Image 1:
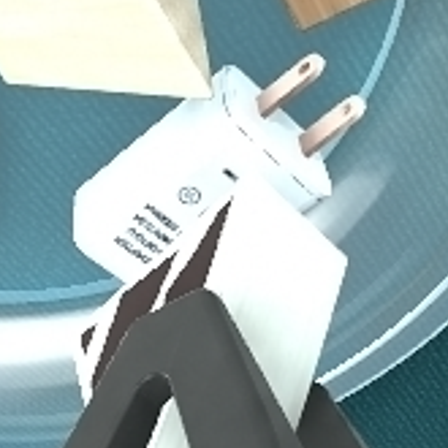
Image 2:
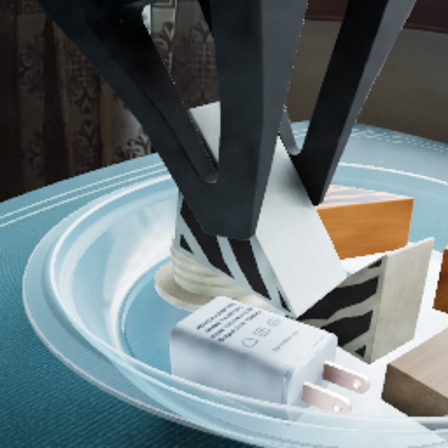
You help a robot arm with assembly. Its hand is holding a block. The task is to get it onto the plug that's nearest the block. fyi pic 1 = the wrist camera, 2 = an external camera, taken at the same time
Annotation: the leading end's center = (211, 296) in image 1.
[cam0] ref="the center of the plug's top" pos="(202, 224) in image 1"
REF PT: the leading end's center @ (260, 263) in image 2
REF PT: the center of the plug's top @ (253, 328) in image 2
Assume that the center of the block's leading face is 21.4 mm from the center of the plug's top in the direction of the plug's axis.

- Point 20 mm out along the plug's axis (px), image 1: (210, 298)
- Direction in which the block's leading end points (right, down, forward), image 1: [-0.29, -0.43, 0.86]
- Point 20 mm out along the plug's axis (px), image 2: (254, 268)
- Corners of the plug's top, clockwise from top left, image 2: (169, 326), (220, 292), (338, 331), (294, 373)
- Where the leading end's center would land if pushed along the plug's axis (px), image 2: (259, 327)
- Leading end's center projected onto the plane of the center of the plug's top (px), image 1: (202, 217)
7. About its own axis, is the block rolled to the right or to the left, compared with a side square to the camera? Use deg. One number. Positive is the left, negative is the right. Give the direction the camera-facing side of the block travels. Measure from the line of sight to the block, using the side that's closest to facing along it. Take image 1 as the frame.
22
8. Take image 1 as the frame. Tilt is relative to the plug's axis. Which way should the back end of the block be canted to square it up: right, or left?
It should be canted left.
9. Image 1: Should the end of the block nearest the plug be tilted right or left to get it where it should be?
right
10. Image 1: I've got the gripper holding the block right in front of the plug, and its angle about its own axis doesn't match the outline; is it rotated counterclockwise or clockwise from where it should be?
It's rotated 3° clockwise from where it should be.
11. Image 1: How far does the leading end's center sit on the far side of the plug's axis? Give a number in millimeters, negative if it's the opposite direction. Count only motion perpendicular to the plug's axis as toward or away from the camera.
-1.8
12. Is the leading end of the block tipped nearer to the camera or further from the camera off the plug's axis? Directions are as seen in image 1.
Further
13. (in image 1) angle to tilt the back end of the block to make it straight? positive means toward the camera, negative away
-5°
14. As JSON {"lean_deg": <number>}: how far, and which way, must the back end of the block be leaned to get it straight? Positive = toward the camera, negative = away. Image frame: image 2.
{"lean_deg": -10}
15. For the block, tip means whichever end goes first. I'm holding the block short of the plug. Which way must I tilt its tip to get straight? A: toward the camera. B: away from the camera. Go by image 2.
A
